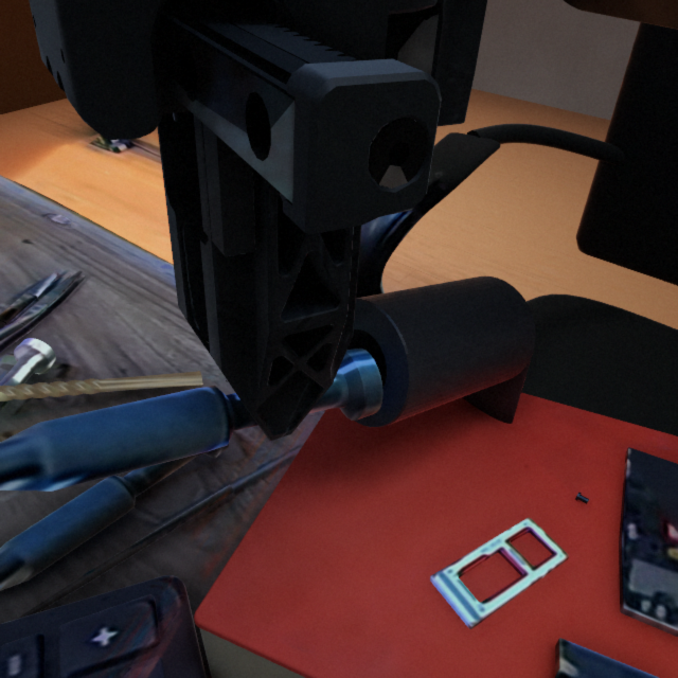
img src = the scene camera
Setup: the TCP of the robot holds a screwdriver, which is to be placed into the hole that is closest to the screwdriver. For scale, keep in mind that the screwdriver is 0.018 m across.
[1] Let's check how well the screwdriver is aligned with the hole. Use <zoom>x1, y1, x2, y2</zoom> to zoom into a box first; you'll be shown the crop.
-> <zoom>140, 270, 470, 600</zoom>
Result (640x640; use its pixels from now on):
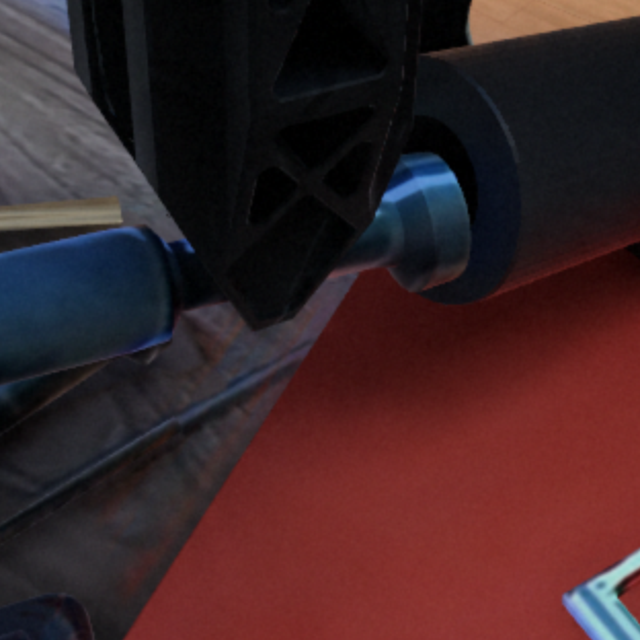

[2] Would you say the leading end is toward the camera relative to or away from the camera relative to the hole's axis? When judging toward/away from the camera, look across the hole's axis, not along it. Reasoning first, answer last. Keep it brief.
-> Leading end at (436, 215), hole at (428, 182)
Gap along the axis ≈ 2.5 mm
Pushed straight in, it lands at (450, 211)
Its miss has a component of 13.6 px toward the camera
Scale that way ≈ 4.92 px/mm
Offset = 13.6 / 4.92 = 2.8 mm
=> Toward

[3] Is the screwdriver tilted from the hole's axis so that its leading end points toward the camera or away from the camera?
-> Toward

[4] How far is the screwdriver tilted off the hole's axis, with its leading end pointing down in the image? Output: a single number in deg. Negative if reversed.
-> 3
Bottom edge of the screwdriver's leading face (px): (452, 280)
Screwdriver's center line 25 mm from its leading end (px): (260, 256)
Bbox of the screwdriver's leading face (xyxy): [405, 150, 471, 280]
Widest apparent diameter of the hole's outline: 139 px
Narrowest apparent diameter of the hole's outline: 91 px
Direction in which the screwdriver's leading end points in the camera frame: [0.89, -0.17, 0.43]
